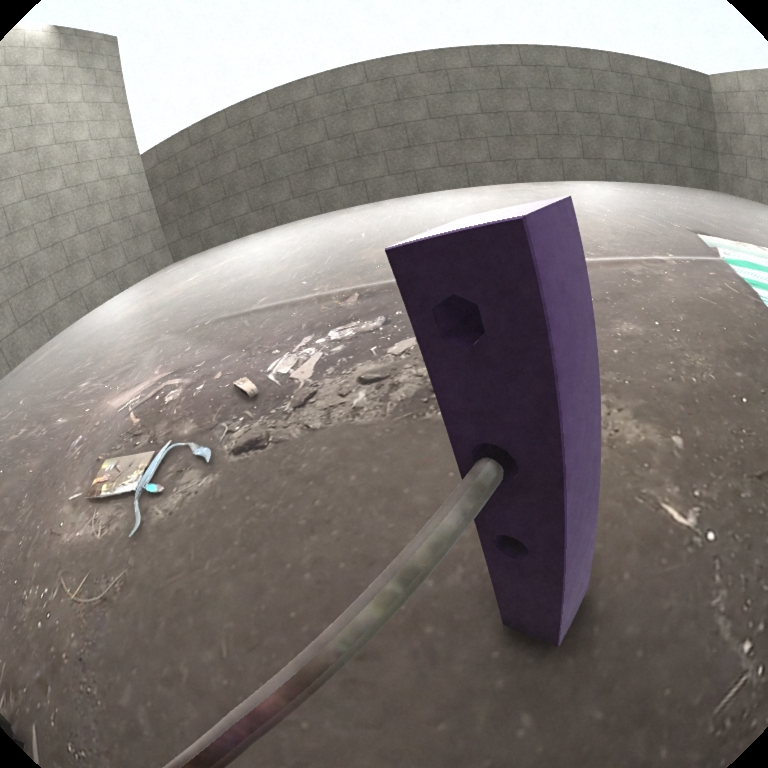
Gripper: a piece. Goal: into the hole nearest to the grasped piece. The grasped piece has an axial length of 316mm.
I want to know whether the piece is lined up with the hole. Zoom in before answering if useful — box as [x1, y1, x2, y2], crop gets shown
[450, 410, 560, 520]
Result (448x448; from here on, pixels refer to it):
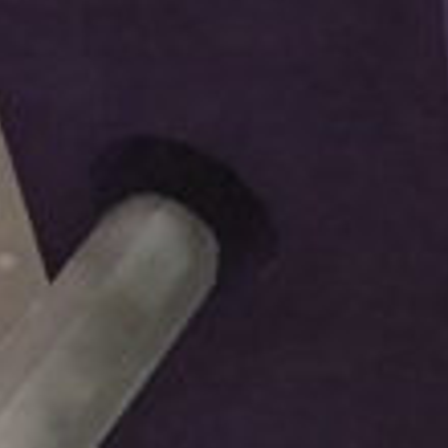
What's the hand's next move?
Tilt the piece's back end 4° to the near side, pivoting on its leading end. Then push it straight in.
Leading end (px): (178, 223)
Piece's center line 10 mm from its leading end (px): (87, 348)
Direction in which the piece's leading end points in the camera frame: [0.65, -0.56, 0.51]
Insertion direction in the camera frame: [0.64, -0.52, 0.57]
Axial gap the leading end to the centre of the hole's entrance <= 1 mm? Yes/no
Yes
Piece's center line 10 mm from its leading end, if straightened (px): (91, 344)
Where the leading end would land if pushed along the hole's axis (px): (182, 216)
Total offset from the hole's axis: 0.000 m
